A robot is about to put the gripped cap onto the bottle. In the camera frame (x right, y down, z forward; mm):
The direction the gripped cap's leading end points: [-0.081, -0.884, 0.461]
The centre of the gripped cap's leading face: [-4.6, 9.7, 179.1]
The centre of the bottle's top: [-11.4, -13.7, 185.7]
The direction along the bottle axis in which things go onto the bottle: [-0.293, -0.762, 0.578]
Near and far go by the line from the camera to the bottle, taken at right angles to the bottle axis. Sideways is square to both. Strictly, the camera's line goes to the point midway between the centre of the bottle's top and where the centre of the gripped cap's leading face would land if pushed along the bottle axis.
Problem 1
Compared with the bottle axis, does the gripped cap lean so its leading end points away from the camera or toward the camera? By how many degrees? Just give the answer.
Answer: Toward, 8 deg

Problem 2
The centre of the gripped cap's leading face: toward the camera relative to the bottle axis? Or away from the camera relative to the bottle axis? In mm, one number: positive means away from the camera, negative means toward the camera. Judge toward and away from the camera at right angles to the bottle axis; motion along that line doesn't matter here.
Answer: 8.7

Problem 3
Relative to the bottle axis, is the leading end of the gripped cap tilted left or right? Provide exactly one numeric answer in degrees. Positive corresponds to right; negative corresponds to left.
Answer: 14
